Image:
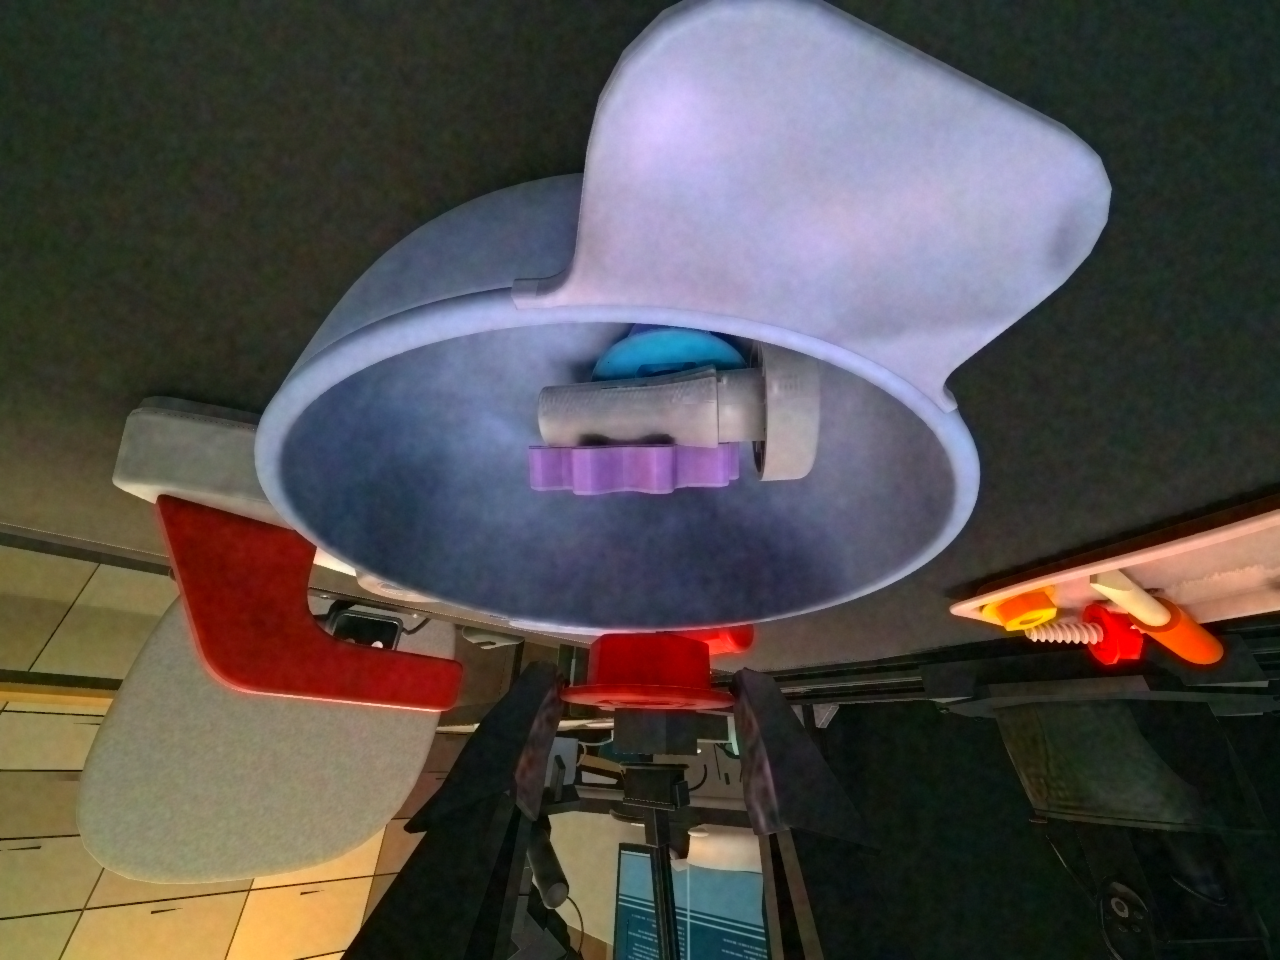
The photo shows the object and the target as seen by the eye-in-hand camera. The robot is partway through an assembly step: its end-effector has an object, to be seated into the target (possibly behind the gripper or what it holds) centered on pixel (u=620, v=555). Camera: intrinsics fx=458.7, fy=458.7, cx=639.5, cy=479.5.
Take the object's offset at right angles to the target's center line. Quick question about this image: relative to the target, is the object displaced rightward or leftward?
It's displaced rightward.
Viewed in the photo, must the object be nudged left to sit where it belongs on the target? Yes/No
Yes
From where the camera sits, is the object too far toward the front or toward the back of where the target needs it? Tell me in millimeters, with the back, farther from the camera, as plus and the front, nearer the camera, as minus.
+22 mm
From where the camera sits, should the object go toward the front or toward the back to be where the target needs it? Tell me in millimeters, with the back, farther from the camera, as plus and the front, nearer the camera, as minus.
-22 mm
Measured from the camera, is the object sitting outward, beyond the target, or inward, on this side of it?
Outward
